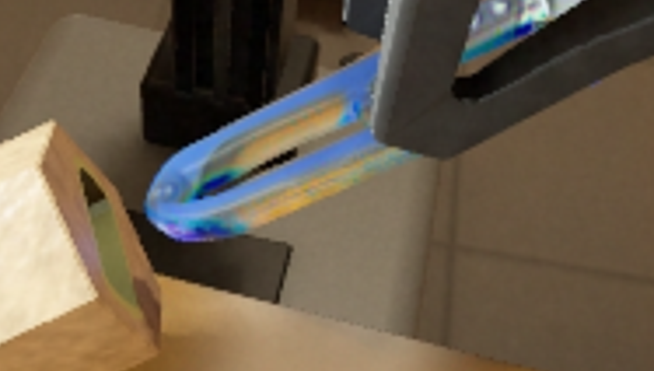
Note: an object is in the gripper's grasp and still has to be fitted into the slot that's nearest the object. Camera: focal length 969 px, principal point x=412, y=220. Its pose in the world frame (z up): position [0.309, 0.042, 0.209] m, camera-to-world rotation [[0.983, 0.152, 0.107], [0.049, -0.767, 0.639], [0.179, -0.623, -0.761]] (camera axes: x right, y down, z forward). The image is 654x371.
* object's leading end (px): x=151, y=215
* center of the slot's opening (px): x=107, y=235
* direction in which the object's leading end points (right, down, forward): [-0.90, 0.39, 0.17]
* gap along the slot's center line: 9 mm
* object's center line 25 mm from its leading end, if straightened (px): x=279, y=156
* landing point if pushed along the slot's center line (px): x=107, y=236
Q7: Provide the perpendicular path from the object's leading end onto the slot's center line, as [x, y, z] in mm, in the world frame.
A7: [-0.1, -0.1, 0.2]
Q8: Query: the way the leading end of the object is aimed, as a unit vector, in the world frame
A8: [-0.81, -0.24, -0.53]
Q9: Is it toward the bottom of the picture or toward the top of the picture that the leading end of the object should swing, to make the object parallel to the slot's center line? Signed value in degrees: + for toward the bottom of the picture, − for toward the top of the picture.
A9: 0
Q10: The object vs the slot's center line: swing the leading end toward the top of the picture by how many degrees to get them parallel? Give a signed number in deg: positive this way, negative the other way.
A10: 0
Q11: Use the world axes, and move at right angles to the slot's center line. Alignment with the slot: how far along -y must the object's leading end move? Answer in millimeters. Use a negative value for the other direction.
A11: 0
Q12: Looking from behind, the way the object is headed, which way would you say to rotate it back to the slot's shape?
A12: Counterclockwise.
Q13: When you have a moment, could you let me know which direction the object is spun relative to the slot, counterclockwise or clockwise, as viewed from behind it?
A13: Clockwise
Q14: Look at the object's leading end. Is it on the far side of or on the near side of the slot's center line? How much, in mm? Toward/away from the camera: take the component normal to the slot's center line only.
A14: Hard to tell from this view: probably between 8 mm to the near side and 2 mm to the far side. A closer look or another angle would help.
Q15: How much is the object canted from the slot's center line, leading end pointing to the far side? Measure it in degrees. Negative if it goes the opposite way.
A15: 11
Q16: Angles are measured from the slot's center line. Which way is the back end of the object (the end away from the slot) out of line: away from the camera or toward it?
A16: Toward it
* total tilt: 11°
